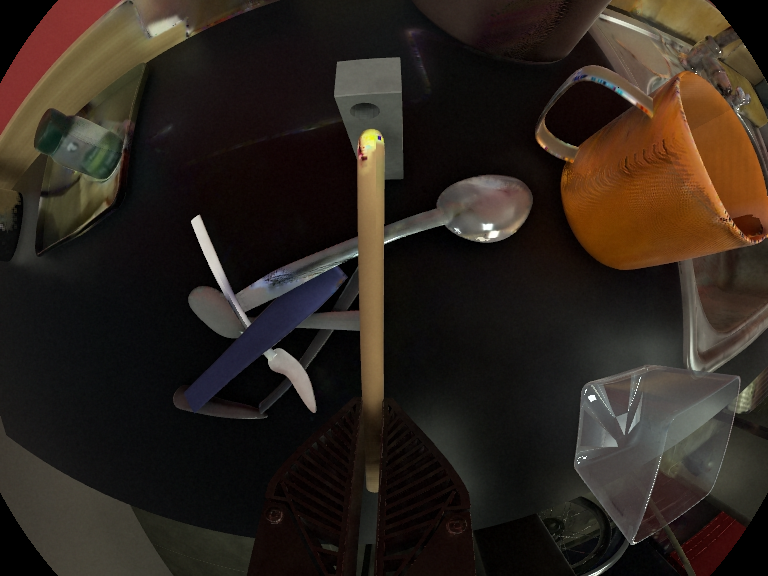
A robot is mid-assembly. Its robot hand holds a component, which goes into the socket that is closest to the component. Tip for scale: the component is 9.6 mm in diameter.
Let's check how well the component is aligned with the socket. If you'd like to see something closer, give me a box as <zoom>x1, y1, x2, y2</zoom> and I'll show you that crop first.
<zoom>300, 90, 460, 250</zoom>
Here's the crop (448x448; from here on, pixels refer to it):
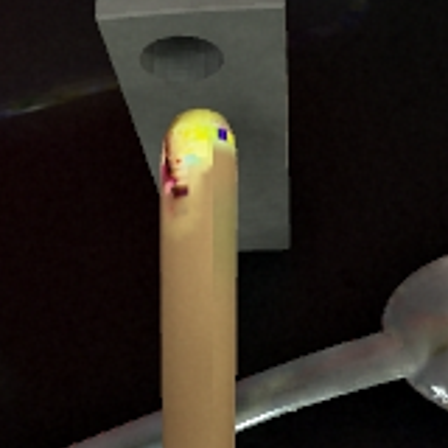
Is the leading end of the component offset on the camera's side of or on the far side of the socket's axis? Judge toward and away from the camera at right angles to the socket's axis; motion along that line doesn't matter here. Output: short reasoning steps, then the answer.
Leading end at (199, 112), socket at (181, 59)
Gap along the axis ≈ 5.5 mm
Pushed straight in, it lands at (199, 79)
Its miss has a component of 19.3 px away from the camera
Scale that way ≈ 4.17 px/mm
Offset = 19.3 / 4.17 = 4.6 mm
Answer: far side
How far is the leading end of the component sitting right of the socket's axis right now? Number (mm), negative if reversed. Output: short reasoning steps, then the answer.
Leading end at (199, 112), socket at (181, 59)
Gap along the axis ≈ 5.5 mm
Pushed straight in, it lands at (199, 79)
Its miss has a component of 18.4 px right
Scale that way ≈ 7.79 px/mm
Offset = 18.4 / 7.79 = 2.4 mm
Answer: +2.4
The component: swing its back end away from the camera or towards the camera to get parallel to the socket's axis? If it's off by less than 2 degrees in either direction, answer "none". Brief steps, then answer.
Leading end at (199, 112)
30 mm back along its center line: (199, 332)
If it were straight, that would be at (198, 328)
The difference has a component of 4.3 px away from the camera
At about 2.37 px/mm, that's 4.3 / 2.37 = 1.8 mm
Its back end leans asin(1.8 / 30) = 3° that way, so its leading end points towards the camera
Answer: towards
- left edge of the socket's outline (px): (138, 60)
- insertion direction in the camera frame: [-0.01, -1.00, 0.02]
